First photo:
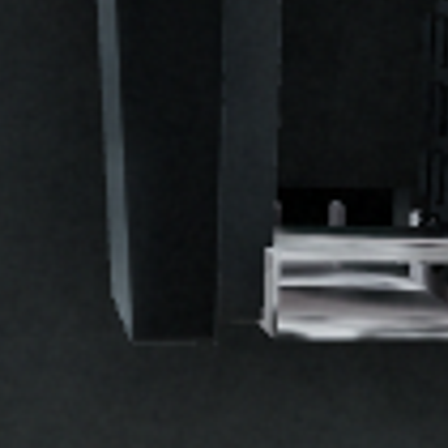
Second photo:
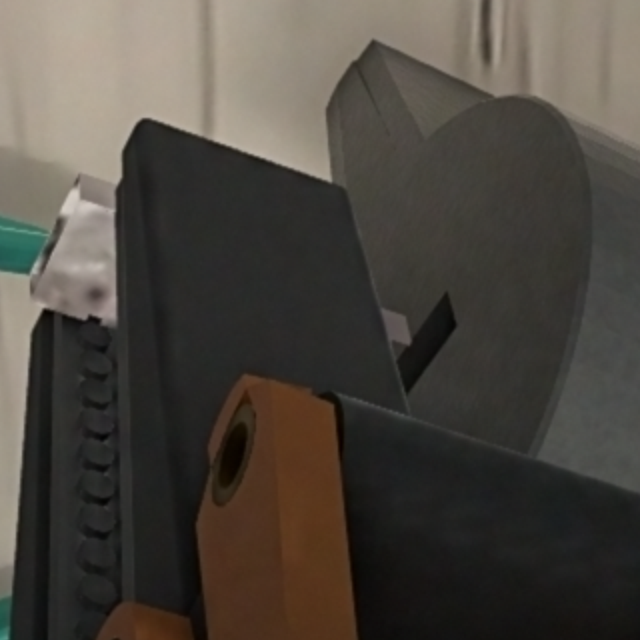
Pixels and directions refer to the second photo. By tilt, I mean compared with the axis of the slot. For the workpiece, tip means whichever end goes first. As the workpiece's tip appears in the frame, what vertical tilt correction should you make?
Tip tilted down
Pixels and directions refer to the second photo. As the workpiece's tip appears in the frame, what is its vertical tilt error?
Tip tilted up
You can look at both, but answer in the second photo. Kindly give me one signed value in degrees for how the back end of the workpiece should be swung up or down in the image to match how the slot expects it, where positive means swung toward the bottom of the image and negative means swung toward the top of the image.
-5°
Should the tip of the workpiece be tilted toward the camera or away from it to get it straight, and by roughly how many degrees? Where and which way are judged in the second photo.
Away from the camera, 4°
